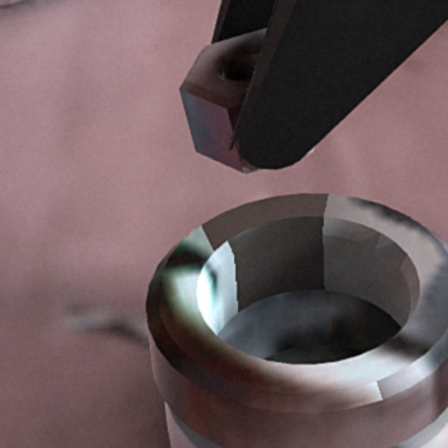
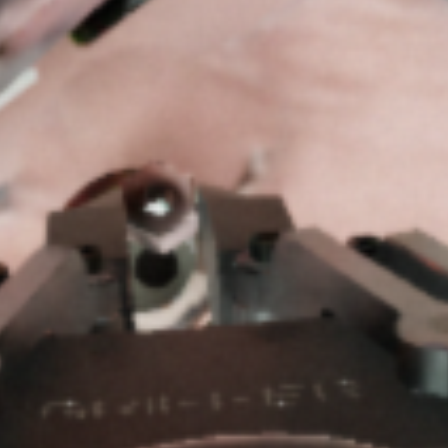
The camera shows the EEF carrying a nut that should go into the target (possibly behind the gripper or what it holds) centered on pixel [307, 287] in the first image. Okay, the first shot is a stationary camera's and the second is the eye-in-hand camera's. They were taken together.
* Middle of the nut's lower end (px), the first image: (265, 137)
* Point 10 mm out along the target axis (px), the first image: (305, 221)
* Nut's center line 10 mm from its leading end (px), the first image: (247, 62)
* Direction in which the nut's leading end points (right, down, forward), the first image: [0.20, 0.81, 0.56]
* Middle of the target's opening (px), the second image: (137, 254)
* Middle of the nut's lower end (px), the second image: (158, 217)
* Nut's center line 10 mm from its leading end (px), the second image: (158, 196)
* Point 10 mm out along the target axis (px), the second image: (131, 243)
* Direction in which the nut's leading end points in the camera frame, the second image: [0.04, 0.53, 0.85]
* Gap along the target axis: 17.8 mm
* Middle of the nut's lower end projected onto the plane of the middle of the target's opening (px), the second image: (167, 237)
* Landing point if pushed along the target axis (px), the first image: (271, 257)
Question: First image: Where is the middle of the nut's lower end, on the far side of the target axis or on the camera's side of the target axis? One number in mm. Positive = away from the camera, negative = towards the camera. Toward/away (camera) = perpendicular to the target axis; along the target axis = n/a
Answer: +5.6
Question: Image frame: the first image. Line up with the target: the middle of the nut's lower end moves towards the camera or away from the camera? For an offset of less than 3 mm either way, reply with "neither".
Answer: Towards
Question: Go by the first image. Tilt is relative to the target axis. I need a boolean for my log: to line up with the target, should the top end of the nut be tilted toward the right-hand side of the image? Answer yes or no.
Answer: yes
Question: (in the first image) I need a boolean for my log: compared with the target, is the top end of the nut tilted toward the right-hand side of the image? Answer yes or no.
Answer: no
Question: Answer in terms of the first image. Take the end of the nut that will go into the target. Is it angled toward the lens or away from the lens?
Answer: Toward the lens
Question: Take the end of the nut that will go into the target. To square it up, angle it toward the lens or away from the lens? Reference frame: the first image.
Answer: Away from the lens
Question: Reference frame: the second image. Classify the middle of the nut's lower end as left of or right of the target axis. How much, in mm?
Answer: Right, 6.2 mm
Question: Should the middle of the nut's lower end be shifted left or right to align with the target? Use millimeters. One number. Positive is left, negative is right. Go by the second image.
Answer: +6.2
